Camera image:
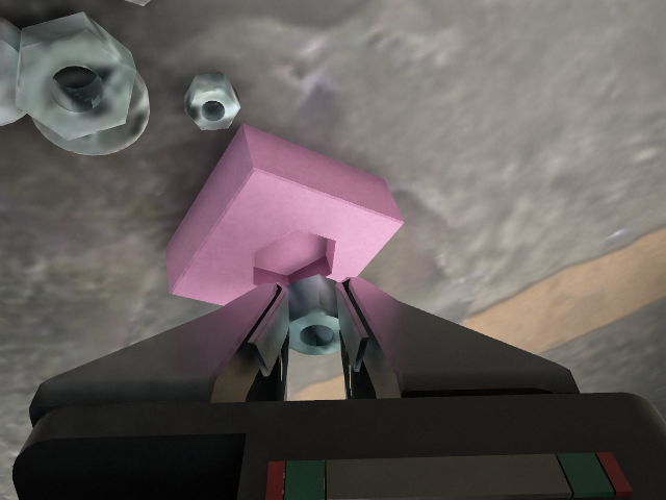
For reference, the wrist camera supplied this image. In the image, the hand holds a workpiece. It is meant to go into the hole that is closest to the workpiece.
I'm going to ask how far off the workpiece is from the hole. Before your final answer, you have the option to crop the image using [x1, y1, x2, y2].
[220, 140, 430, 350]
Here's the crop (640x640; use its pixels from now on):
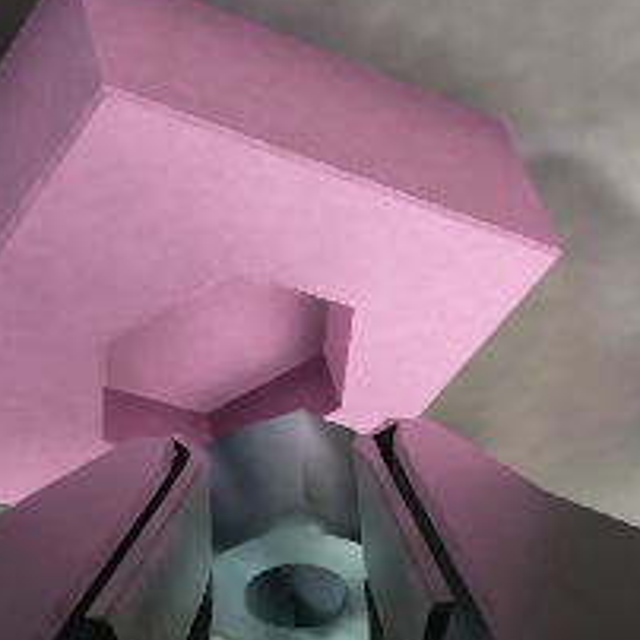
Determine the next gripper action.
Swing the workpiece's tail end 11 deg right and 2 deg away from the camera, pivoting on its leading end. Move the workpiece 2.8 mm left. Then guide it straight in.
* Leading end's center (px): (293, 481)
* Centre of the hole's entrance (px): (226, 375)
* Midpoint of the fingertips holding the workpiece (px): (295, 525)
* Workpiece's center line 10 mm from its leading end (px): (296, 585)
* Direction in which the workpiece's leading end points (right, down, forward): [-0.04, -0.72, 0.70]
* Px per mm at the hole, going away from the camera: 8.3
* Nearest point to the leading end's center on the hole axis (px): (256, 485)
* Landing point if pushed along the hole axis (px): (262, 372)
